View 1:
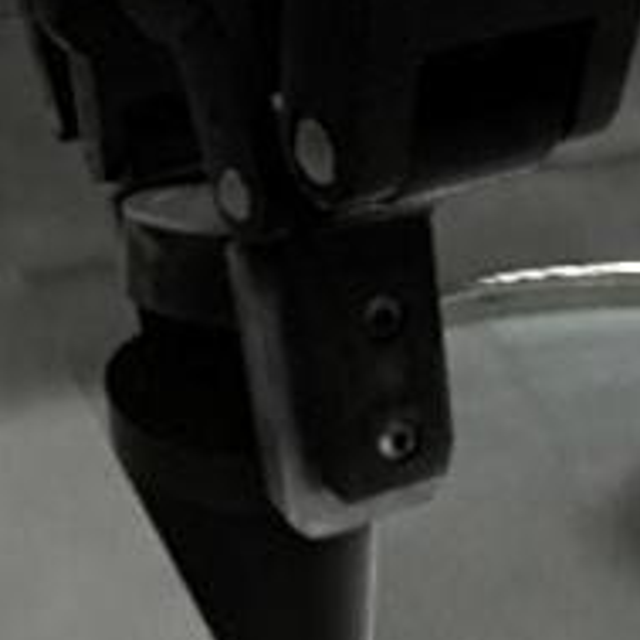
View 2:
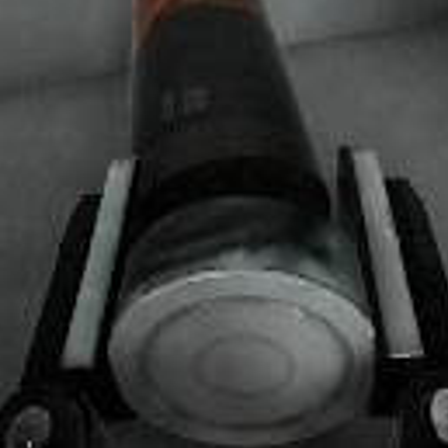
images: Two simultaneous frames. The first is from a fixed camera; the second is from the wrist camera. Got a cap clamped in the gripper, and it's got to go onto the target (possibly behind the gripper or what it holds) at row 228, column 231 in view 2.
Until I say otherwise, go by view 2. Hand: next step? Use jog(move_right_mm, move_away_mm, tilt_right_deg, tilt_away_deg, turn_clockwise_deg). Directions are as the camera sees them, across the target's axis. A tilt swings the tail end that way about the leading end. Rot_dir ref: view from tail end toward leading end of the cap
jog(-0.8, 4.3, 9, 8, 0)
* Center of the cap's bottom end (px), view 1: (261, 289)
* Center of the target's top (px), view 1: (235, 372)
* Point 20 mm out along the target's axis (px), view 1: (230, 252)
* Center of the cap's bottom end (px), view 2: (244, 285)
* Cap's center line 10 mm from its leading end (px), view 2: (244, 348)
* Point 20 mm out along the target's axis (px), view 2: (248, 341)
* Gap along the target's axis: 14 mm
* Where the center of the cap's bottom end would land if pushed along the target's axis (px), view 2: (233, 213)
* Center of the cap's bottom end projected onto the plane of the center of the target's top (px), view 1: (264, 369)
